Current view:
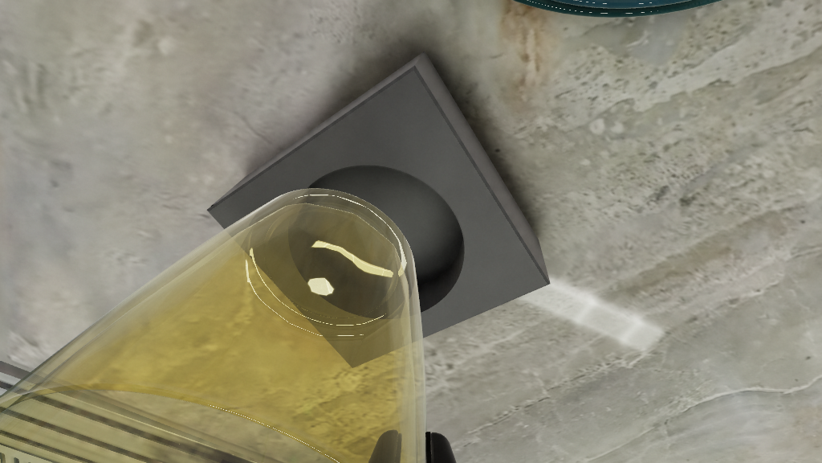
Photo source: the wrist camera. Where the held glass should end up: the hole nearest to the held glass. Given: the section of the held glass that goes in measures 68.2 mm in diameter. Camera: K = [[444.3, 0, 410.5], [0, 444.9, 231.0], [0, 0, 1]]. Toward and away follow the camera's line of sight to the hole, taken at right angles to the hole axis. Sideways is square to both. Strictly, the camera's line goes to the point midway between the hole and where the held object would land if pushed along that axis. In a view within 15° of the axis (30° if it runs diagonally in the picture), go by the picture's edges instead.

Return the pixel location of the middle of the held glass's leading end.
x=330, y=264
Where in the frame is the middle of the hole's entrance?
x=374, y=249
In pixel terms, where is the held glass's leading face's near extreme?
x=358, y=195
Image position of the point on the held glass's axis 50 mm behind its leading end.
x=279, y=371
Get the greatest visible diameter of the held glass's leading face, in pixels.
172 px
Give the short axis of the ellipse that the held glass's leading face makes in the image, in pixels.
136 px
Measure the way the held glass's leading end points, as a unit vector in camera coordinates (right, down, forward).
[0.11, -0.49, 0.86]
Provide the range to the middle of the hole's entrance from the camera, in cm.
17.4 cm
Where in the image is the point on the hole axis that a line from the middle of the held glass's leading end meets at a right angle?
x=366, y=273
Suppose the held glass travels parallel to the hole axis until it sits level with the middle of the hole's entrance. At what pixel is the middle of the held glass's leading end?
x=341, y=242
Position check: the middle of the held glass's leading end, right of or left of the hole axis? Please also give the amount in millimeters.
left, 12.9 mm
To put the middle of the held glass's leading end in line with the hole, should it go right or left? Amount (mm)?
right, 12.9 mm
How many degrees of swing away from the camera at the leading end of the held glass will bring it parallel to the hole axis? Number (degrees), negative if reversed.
1
